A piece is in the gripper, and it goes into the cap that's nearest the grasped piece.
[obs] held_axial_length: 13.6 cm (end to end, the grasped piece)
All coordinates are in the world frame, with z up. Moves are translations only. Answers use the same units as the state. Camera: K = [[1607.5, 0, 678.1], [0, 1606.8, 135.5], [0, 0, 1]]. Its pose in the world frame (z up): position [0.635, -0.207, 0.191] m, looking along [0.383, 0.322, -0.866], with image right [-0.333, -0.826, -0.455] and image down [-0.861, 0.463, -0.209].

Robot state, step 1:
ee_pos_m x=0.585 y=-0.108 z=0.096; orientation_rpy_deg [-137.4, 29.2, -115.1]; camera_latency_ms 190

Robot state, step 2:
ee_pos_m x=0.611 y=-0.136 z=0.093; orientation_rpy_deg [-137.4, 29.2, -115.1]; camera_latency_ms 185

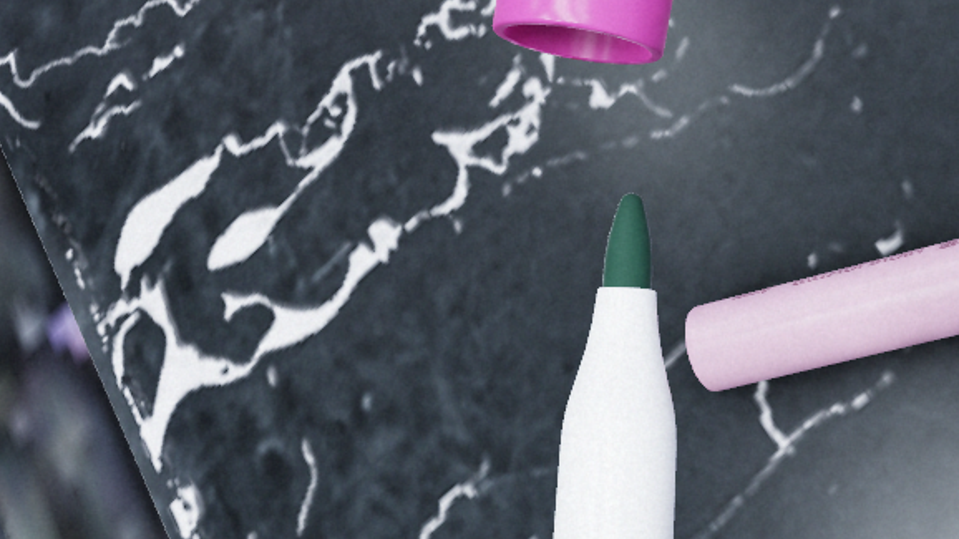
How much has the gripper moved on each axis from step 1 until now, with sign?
x=0.026 y=-0.028 z=-0.003
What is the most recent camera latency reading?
185 ms
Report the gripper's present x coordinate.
0.611 m
